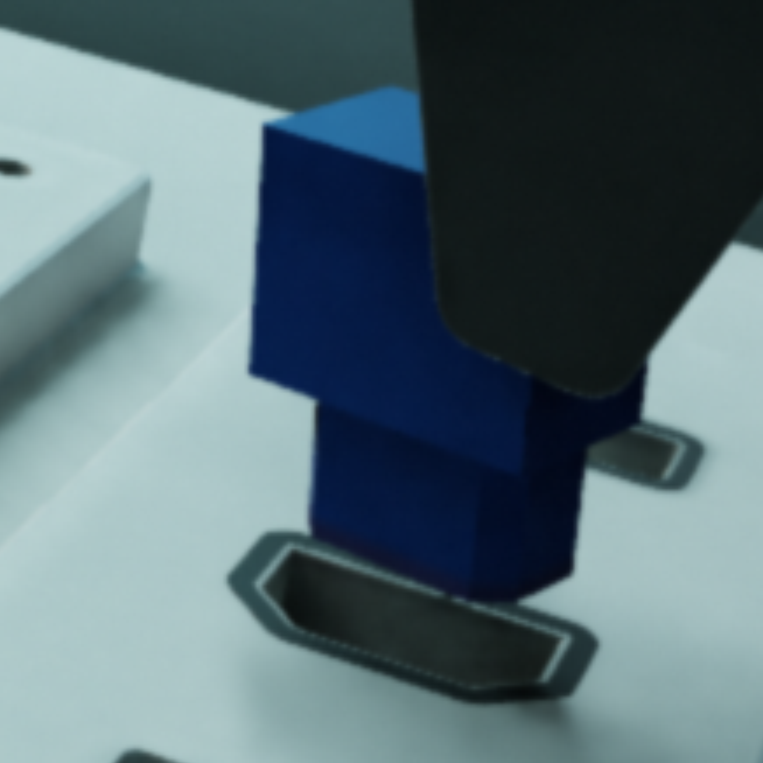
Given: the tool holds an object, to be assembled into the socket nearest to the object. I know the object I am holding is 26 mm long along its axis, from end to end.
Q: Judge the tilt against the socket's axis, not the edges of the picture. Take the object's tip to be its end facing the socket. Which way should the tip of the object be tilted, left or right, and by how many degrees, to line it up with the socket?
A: Left, 8 degrees
